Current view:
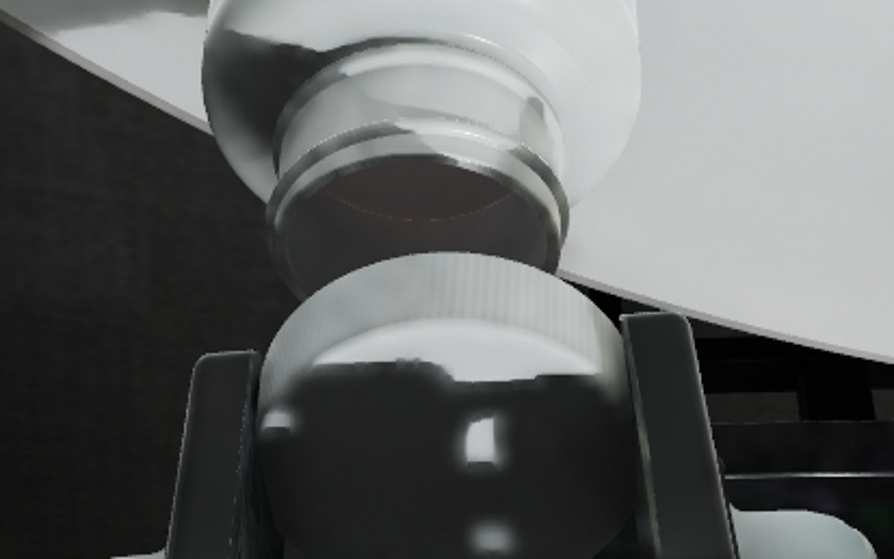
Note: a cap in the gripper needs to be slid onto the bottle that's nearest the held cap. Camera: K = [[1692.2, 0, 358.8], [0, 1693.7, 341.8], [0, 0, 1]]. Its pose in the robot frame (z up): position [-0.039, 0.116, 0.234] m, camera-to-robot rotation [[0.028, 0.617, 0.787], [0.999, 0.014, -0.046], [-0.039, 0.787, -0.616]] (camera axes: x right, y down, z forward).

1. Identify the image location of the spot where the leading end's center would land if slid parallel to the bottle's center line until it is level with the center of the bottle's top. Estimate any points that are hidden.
[448, 212]
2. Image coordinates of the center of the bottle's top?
[416, 254]
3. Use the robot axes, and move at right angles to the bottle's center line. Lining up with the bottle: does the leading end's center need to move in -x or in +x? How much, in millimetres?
+x, 7.6 mm
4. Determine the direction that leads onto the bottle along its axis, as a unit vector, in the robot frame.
[0.00, 0.00, -1.00]
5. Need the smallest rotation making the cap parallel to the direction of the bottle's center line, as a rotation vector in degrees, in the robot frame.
[0, 12, 0]
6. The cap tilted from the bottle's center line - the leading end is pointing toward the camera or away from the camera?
Away
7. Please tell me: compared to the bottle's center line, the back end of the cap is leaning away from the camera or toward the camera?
Toward
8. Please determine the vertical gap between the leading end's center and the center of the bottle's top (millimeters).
27.4 mm
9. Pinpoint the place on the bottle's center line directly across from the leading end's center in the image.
[411, 441]
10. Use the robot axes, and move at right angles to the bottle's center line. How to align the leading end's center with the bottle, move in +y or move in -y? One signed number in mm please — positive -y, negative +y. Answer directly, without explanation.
3.8
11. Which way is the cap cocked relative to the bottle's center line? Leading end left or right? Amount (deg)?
0 deg
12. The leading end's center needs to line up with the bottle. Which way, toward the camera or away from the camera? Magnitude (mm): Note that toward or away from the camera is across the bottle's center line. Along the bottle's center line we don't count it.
Away, 7.6 mm
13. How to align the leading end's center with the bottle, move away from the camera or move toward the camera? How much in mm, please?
Away, 7.6 mm
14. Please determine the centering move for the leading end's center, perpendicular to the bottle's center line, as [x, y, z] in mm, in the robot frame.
[7.6, -3.8, 0.0]
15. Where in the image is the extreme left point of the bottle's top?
[271, 252]
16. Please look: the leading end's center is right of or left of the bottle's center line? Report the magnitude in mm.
Right, 3.8 mm
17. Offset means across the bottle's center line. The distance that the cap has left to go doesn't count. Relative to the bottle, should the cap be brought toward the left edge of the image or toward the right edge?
It should be brought toward the left edge.
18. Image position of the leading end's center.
[447, 402]
